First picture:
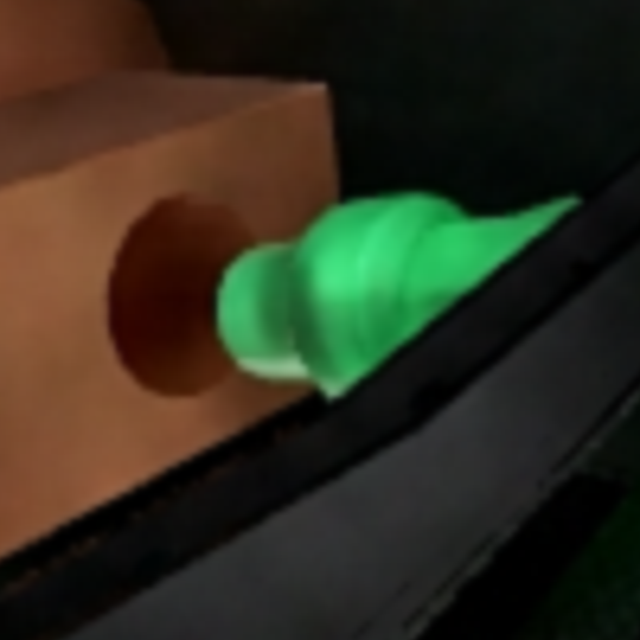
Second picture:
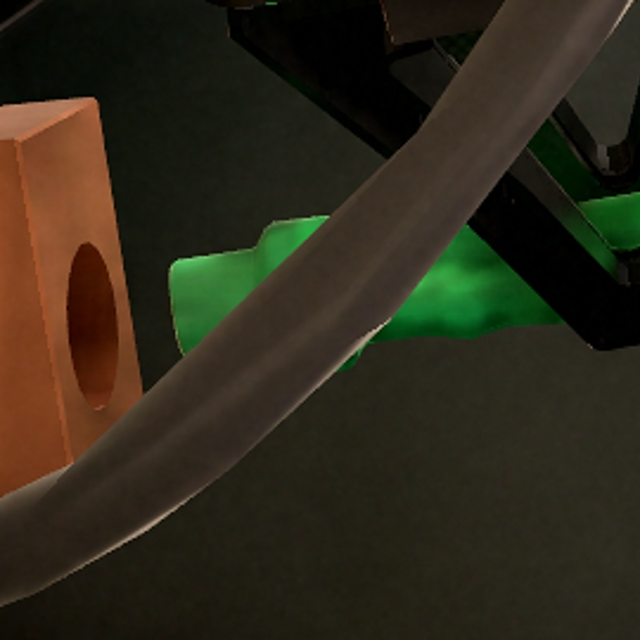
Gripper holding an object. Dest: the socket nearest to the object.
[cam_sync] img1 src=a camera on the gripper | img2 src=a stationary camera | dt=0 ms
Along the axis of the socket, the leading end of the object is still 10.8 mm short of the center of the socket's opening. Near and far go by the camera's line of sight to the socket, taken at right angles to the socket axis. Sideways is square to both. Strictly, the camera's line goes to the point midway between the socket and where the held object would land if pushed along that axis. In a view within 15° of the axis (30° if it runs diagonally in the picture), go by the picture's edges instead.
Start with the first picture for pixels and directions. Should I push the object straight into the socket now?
No. Tilt the object's back end 9 deg down in the image and 5 deg away from the camera, pivoting on its leading end. Shift the object 0.9 mm away from the camera. Then guide it straight in.
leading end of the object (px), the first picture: (263, 312)
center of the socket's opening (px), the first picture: (188, 293)
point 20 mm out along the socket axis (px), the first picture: (348, 325)
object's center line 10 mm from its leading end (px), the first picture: (344, 308)
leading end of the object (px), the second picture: (177, 311)
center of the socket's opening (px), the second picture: (93, 326)
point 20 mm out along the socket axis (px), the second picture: (251, 312)
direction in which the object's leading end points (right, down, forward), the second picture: [-0.99, 0.13, -0.01]
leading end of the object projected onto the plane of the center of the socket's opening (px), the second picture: (92, 318)
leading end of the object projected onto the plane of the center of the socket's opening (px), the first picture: (181, 295)

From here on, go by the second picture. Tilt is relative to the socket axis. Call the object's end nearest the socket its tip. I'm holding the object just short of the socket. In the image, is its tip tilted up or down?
Down
